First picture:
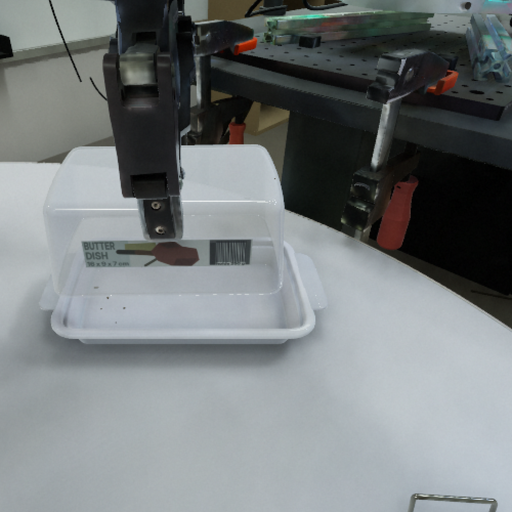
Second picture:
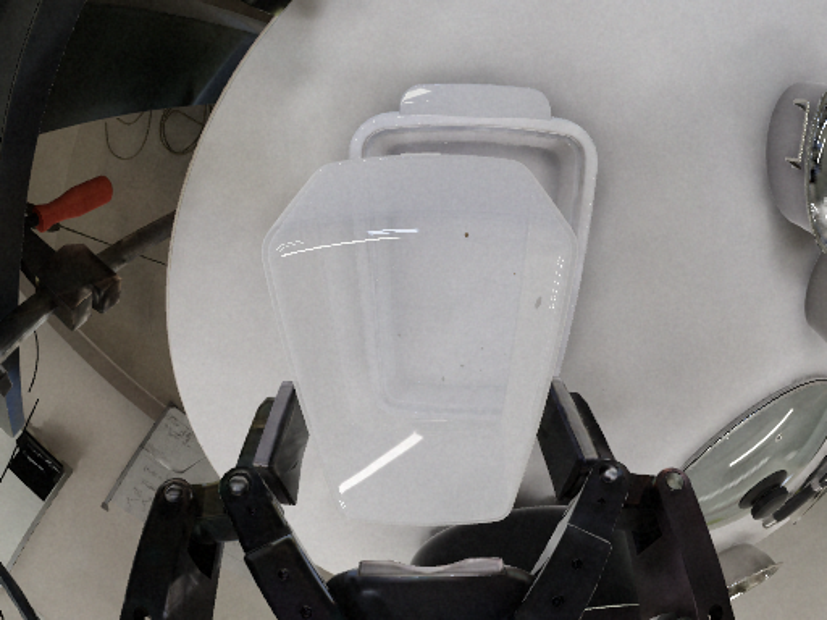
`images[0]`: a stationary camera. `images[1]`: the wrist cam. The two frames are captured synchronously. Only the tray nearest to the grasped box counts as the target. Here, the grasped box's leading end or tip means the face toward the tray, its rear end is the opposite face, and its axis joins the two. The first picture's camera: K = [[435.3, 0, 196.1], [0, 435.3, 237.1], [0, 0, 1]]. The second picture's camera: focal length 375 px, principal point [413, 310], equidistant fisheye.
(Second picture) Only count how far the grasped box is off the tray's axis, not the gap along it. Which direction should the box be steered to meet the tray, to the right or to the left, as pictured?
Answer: It should be steered to the right.
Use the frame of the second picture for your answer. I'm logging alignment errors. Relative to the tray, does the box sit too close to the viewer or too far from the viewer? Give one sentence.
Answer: It sits too far from the viewer.
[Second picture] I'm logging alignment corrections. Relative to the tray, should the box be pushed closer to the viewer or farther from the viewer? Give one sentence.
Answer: It should be pushed closer to the viewer.
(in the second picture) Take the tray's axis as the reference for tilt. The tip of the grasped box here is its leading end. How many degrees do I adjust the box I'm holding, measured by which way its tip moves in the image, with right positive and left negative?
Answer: 3.7°
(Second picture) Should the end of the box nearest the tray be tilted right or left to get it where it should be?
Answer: right
